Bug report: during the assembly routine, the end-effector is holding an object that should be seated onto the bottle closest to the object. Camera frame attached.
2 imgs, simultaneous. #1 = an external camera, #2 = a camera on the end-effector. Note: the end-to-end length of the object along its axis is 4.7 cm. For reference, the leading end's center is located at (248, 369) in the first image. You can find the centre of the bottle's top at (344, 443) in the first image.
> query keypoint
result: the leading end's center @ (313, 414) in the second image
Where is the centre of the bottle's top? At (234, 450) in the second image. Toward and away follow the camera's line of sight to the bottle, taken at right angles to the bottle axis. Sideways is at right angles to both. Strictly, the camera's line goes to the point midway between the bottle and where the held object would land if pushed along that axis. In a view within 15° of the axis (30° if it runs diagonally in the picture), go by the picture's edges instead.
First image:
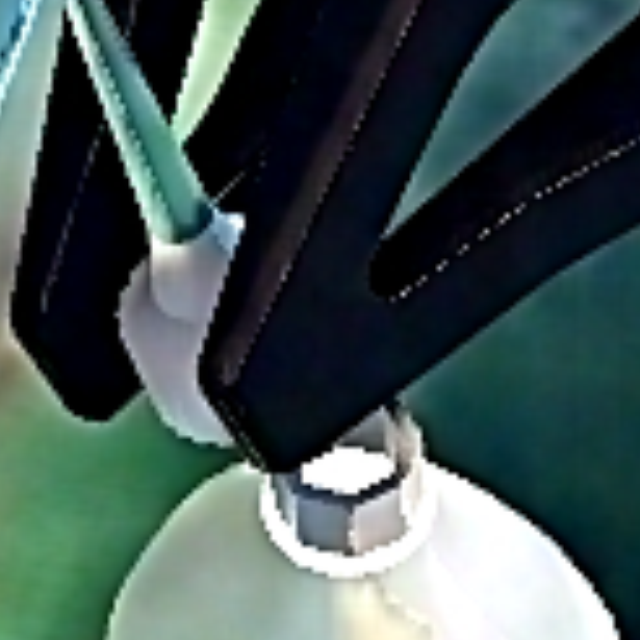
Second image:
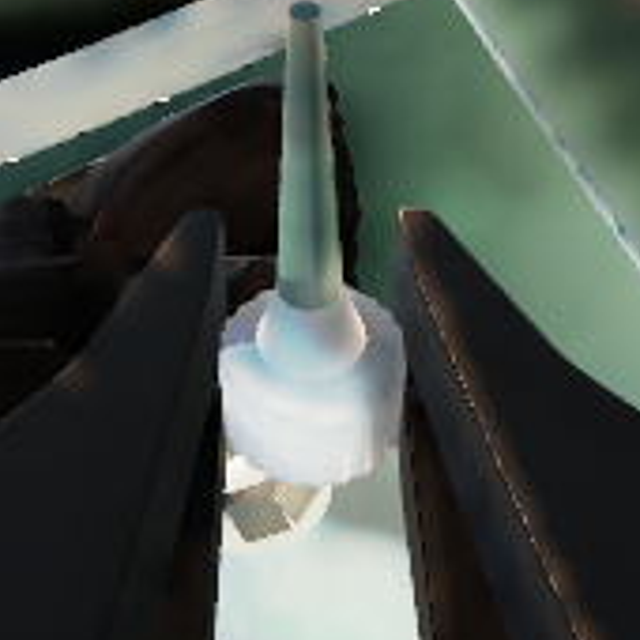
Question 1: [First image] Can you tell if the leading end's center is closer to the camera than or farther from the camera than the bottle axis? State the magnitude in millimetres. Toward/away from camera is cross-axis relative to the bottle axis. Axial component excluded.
5.1 mm farther

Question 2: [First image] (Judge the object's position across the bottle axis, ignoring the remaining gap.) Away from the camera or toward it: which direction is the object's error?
Away from the camera.

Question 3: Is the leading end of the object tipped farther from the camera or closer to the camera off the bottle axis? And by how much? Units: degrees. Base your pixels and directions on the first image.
7° closer

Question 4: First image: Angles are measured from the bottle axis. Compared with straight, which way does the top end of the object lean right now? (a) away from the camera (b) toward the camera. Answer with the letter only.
a

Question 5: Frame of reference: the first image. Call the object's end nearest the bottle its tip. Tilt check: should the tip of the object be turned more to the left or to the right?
left
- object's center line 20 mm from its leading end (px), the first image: (175, 206)
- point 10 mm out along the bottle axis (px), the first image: (338, 373)
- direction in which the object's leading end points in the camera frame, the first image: [0.28, 0.61, 0.74]
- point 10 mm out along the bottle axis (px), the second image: (199, 394)
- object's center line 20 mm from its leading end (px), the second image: (309, 273)
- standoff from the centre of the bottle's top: 4.4 mm
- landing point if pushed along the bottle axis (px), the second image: (325, 438)
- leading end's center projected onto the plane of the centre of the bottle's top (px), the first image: (252, 400)
